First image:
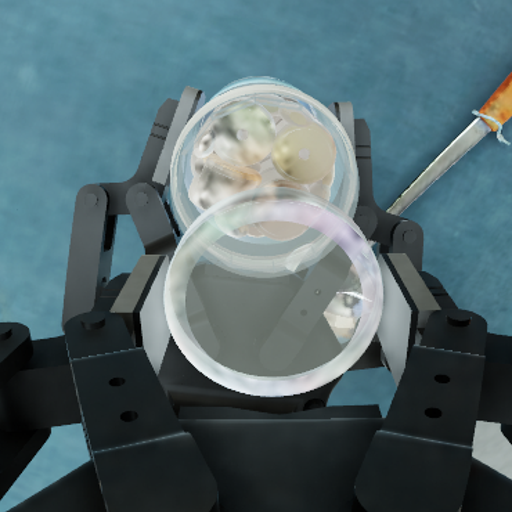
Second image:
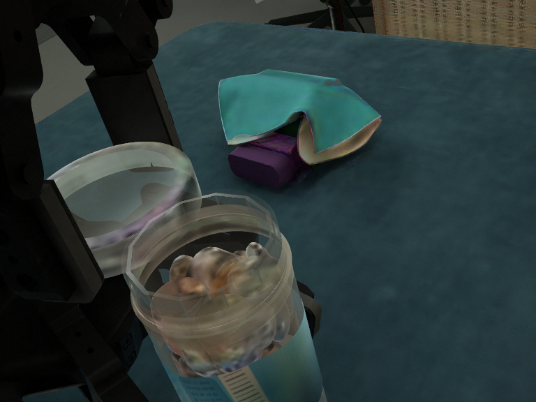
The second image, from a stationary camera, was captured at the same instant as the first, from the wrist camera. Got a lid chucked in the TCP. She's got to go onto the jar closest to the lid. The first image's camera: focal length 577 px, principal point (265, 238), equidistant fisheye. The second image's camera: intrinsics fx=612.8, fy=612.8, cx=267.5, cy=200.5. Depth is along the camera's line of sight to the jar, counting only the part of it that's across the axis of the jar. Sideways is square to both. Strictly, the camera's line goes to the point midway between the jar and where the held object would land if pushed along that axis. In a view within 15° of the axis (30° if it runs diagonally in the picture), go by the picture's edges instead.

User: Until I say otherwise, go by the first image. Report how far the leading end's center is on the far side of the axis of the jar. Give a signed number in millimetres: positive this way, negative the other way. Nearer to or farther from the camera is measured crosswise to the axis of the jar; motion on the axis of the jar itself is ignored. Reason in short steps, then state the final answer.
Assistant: The first image: leading end at (273, 288), jar at (267, 189)
The second image: leading end at (117, 217), jar at (198, 242)
Let g be the gap along the axis, d the offset away from the first image's camera, and s the offset to the right in the first image
s ≈ -0.5 mm
In the first image it looks 26.4 mm out along the axis: 0.25 g + 0.97 d + 0.01 s = 26.4
In the second image it looks 16.8 mm out along the axis: 0.79 g + 0.3 d - 0.54 s = 16.8
Solving: g = 11.7 mm, d = 24.2 mm
Answer: 24.2
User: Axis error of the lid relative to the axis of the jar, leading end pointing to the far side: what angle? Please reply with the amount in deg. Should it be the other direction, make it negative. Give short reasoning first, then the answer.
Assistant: If it were straight, the lid would be seen about 24° from end-on
It's seen about 24° from end-on
Its back end leans 24 - 24 = 0°
Answer: 0
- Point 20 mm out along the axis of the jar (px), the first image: (269, 209)
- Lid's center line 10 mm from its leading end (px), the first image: (274, 304)
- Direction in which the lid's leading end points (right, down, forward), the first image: [-0.01, -0.32, 0.95]
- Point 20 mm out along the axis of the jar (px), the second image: (179, 193)
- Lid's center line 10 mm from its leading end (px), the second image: (106, 193)
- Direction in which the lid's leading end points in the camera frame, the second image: [0.21, 0.78, 0.59]
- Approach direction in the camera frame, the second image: [0.22, 0.77, 0.60]
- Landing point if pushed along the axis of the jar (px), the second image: (130, 244)
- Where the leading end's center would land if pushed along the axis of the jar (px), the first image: (272, 272)
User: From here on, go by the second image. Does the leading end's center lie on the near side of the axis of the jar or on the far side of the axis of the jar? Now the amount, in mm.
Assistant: Far side, 13.6 mm
